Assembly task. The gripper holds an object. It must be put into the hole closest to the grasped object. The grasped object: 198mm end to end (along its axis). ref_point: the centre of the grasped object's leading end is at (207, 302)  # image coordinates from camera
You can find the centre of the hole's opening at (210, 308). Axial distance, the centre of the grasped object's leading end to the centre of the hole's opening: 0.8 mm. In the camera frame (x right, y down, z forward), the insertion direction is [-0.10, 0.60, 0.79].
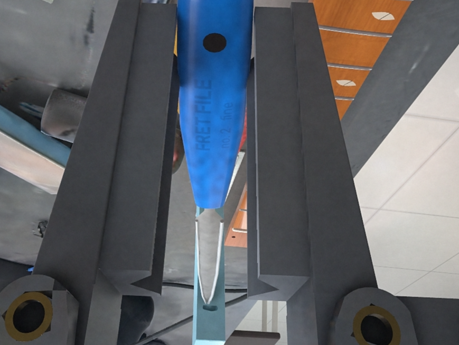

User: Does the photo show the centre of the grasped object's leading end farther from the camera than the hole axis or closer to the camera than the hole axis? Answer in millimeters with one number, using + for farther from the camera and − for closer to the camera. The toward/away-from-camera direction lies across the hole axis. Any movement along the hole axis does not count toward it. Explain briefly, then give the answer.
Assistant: Leading end at (207, 302), hole at (210, 308)
Gap along the axis ≈ 0.8 mm
Pushed straight in, it lands at (207, 303)
Its miss has a component of 3.6 px farther from the camera
Scale that way ≈ 1.81 px/mm
Offset = 3.6 / 1.81 = 2.0 mm
Final answer: 2.0
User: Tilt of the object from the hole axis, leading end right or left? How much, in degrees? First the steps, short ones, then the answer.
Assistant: Leading end at (207, 302)
50 mm back along its center line: (208, 268)
If it were straight, that would be at (218, 269)
The difference has a component of 9.5 px left
At about 2.16 px/mm, that's 9.5 / 2.16 = 4.4 mm
Its back end leans asin(4.4 / 50) = 5° that way, so its leading end points right
Final answer: right, 5°
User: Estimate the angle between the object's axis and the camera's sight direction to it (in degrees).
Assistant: 18°
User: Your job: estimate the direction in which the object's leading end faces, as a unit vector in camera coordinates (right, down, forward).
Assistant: [0.00, 0.61, 0.79]
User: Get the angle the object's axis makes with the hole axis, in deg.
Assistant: 5°
